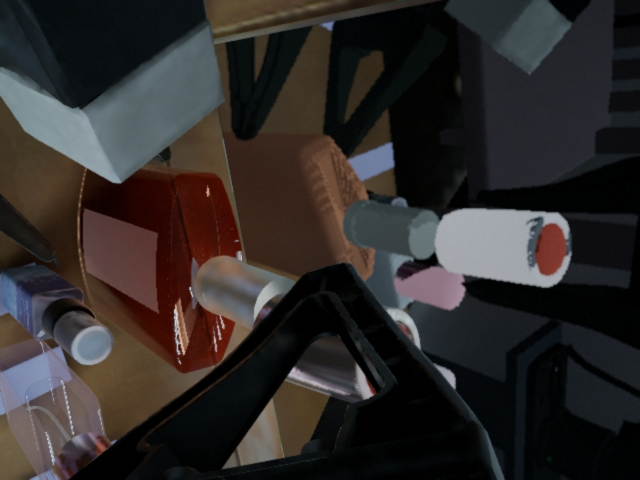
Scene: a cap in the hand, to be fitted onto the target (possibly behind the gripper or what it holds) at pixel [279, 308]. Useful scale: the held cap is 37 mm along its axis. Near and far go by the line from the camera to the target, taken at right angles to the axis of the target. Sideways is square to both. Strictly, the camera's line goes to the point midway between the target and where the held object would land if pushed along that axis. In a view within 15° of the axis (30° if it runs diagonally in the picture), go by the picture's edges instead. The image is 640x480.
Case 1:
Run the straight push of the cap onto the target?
No. Tilt the cap's tail end 8 deg down in the image, pivoting on its leading end. Shift the cap 5.8 mm up in the image and 2.5 mm away from the camera. Then guide it straight on.
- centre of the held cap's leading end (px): (285, 334)
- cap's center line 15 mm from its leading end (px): (324, 343)
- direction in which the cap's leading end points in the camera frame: [-0.69, -0.03, 0.72]
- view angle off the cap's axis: 42 deg

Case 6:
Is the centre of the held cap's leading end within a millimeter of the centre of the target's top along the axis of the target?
no
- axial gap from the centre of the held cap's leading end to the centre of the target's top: 9.1 mm
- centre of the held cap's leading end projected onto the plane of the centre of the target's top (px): (265, 324)
